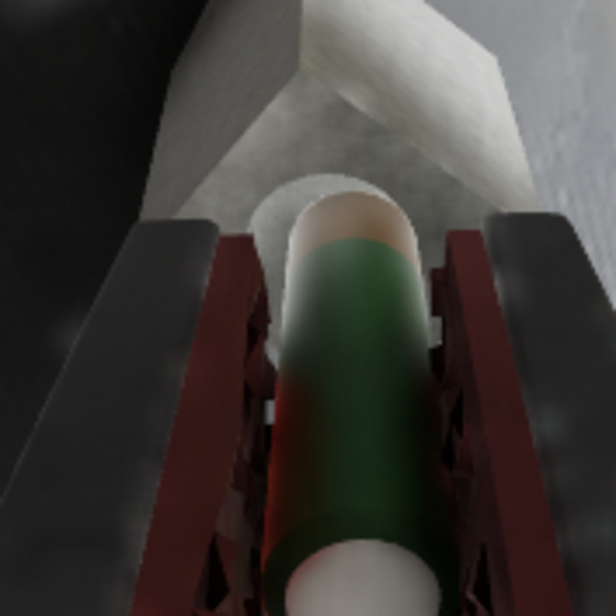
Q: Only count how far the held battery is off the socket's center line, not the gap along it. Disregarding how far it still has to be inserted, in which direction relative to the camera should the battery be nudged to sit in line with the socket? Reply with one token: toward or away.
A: away

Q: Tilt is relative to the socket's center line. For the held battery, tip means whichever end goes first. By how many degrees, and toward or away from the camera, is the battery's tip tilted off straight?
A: 10.8 degrees, away from the camera.

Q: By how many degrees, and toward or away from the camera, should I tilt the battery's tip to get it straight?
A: 10.8 degrees, toward the camera.

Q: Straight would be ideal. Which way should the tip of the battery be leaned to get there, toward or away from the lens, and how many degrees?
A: Toward the lens, 10.8°

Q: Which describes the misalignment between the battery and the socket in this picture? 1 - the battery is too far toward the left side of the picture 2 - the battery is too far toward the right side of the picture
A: 2
